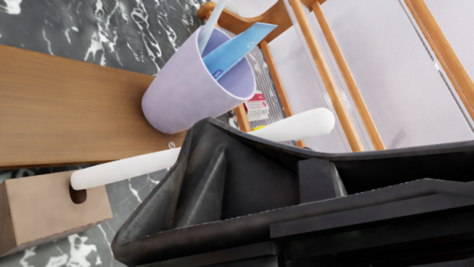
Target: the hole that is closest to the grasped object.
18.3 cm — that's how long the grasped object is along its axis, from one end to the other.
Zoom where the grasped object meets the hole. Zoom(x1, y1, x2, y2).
zoom(40, 130, 140, 230)
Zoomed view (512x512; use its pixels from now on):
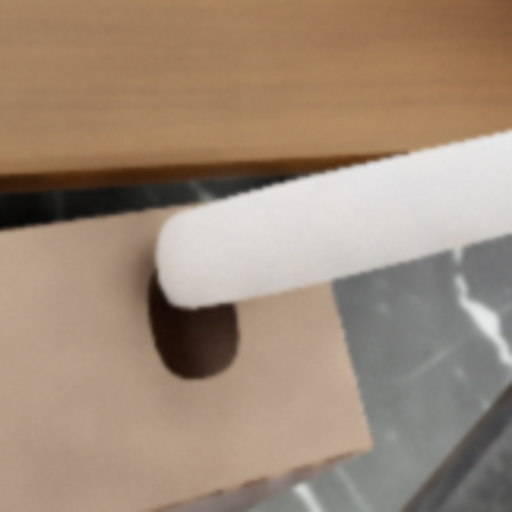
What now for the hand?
Swing the grasped object's back end 14 degrees to the left and 4 degrees toward the top of the picture, pivoting on its leading end. Shift the grasped object 6.1 mm to the right and 5.1 mm toward the bottom of the picture. Then push it straight in.
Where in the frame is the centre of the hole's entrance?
x=194, y=316
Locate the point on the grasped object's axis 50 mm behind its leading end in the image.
x=411, y=205
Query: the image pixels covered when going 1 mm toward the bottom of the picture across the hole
7.0
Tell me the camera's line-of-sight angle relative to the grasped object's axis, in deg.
33 degrees
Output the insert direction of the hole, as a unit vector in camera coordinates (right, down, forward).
[-0.73, 0.40, 0.56]
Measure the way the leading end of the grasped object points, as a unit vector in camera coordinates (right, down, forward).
[-0.87, 0.22, 0.45]
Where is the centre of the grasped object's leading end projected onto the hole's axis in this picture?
x=198, y=313
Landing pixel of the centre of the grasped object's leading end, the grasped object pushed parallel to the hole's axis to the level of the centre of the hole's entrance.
x=161, y=269
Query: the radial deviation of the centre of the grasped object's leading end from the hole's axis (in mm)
8.0 mm
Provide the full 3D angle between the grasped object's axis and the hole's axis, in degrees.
14 degrees
